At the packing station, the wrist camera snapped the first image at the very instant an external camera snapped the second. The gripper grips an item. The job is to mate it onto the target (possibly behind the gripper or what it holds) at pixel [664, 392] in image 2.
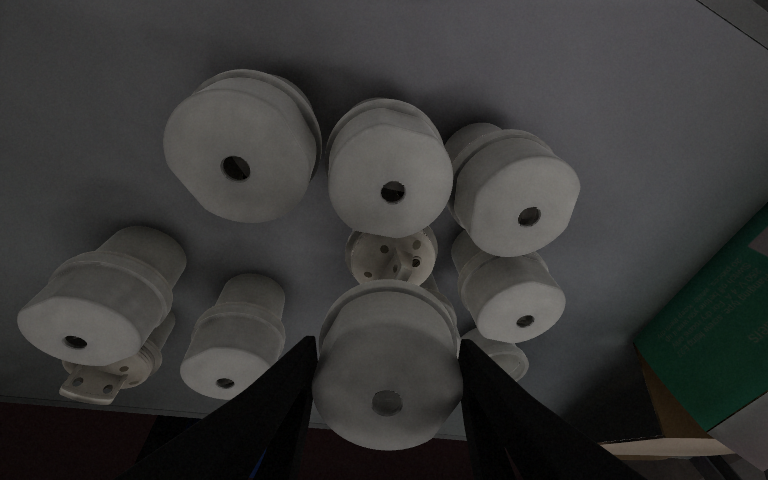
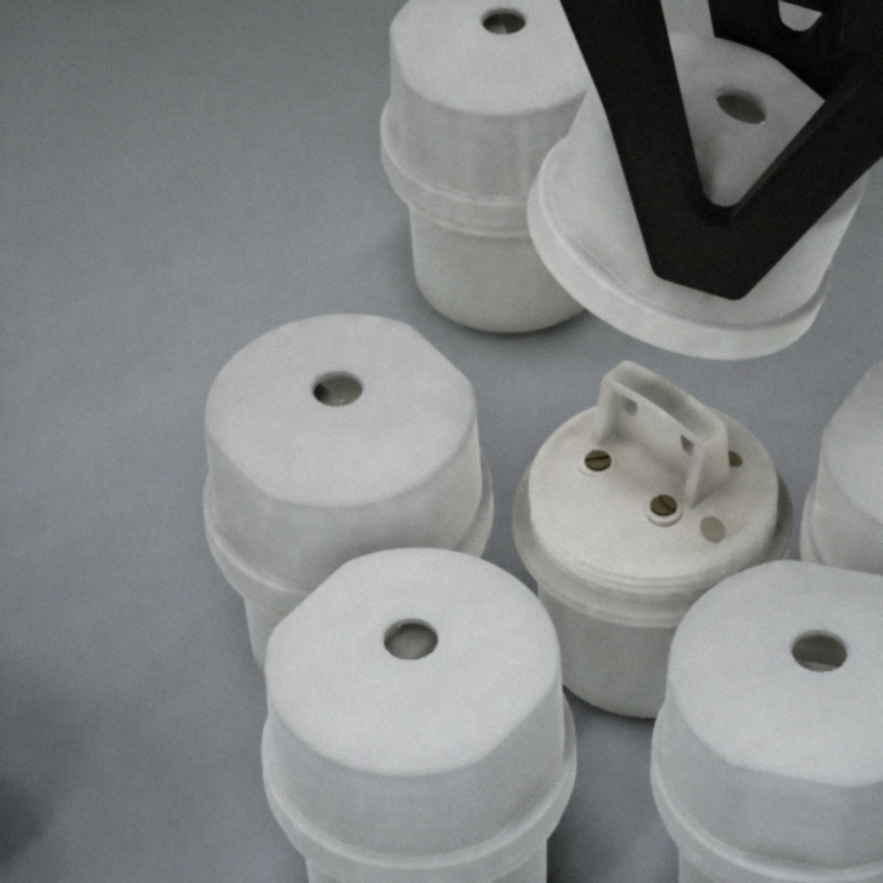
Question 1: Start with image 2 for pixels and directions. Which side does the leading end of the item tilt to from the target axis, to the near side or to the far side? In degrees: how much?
3 deg to the near side

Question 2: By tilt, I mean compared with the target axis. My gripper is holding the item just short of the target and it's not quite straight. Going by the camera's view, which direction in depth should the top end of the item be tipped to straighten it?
Toward the camera

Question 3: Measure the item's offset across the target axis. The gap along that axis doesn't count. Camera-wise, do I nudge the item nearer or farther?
nearer

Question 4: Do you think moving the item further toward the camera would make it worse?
No

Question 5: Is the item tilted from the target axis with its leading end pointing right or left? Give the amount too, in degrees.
19 deg left

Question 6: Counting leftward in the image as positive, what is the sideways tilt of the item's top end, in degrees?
-19°
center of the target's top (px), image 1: [394, 290]
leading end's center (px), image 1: [387, 340]
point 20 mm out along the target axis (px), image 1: [400, 324]
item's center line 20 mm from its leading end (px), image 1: [387, 376]
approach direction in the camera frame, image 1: [-0.10, -0.56, 0.82]
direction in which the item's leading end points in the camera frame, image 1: [0.02, -0.28, 0.96]
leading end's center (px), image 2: [673, 250]
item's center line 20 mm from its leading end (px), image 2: [717, 158]
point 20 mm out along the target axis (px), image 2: [666, 305]
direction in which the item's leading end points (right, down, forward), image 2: [-0.29, 0.68, 0.67]
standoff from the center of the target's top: 26.8 mm
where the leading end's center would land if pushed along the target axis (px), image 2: [670, 368]
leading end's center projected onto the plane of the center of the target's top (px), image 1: [381, 291]
